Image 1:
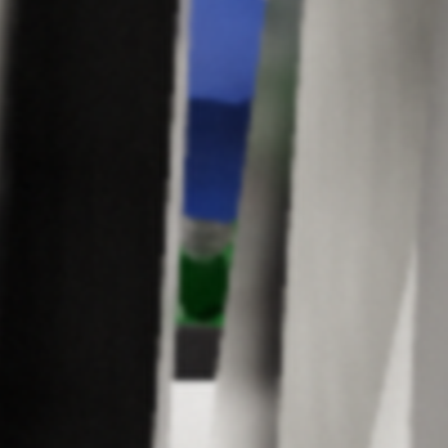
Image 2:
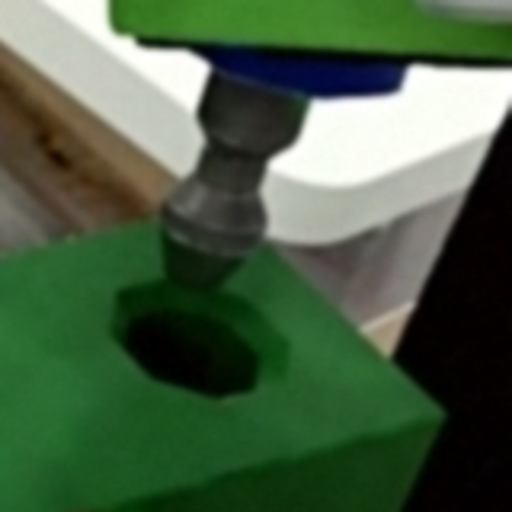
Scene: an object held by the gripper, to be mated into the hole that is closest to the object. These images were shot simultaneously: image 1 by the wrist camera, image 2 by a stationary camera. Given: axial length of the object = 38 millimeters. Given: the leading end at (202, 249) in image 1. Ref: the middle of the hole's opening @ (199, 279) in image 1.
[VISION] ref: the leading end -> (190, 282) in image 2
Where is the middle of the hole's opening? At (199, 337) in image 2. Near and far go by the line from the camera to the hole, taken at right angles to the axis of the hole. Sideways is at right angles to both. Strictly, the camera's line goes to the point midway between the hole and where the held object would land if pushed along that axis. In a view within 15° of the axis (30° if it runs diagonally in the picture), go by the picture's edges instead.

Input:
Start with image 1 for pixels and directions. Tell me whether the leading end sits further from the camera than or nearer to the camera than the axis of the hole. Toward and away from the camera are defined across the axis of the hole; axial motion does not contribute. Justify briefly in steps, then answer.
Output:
Image 1: leading end at (202, 249), hole at (199, 279)
Image 2: leading end at (190, 282), hole at (199, 337)
Let g be the gap along the axis, d the offset away from image 1's camera, and s the offset to the right in image 1
s ≈ 1.4 mm
In image 1 it looks 3.1 mm out along the axis: 0.44 g + 0.9 d - 0.01 s = 3.1
In image 2 it looks 3.2 mm out along the axis: 0.81 g + 0.13 d + 0.57 s = 3.2
Solving: g = 2.6 mm, d = 2.2 mm
Answer: Further
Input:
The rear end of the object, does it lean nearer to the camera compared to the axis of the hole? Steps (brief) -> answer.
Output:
Leading end at (202, 249)
30 mm back along its center line: (214, 89)
If it were straight, that would be at (162, 123)
The difference has a component of 19.9 px further from the camera
At about 8.1 px/mm, that's 19.9 / 8.1 = 2.5 mm
Its rear end leans asin(2.5 / 30) = 5° that way, so its leading end points nearer to the camera
Answer: No
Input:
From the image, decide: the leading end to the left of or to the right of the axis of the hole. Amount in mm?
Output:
1.4 mm right
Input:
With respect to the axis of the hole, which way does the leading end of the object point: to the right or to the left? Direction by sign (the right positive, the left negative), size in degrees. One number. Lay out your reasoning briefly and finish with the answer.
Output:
Leading end at (202, 249)
30 mm back along its center line: (214, 89)
If it were straight, that would be at (162, 123)
The difference has a component of 60.8 px to the right
At about 9.47 px/mm, that's 60.8 / 9.47 = 6.4 mm
Its rear end leans asin(6.4 / 30) = 12° that way, so its leading end points to the left
Answer: -12
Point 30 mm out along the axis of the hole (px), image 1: (159, 157)
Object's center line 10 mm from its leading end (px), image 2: (238, 148)
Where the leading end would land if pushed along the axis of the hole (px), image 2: (178, 312)
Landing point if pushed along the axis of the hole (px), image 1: (205, 259)
